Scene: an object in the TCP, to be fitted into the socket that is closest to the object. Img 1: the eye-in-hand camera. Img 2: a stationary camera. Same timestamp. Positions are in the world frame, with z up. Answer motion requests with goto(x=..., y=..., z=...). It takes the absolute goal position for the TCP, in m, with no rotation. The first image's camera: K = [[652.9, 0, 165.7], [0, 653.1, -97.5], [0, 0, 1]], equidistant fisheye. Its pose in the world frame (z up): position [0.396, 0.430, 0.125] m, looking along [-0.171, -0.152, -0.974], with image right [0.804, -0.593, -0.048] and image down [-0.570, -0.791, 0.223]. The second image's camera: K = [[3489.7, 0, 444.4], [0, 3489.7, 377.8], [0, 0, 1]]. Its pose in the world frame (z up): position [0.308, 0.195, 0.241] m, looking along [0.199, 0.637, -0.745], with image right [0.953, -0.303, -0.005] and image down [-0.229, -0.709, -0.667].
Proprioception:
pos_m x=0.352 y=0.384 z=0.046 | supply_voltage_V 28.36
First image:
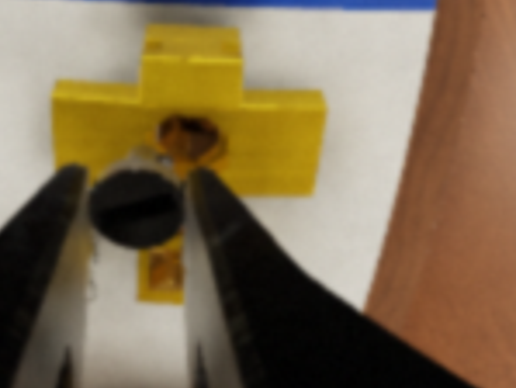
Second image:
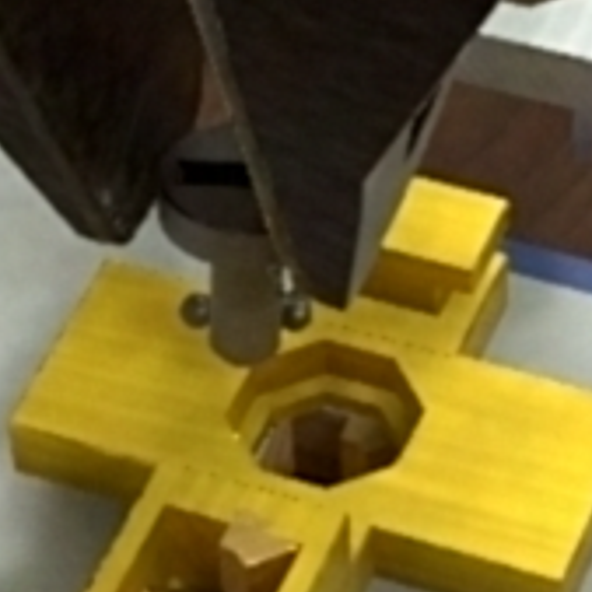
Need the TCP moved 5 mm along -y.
goto(x=0.352, y=0.379, z=0.046)
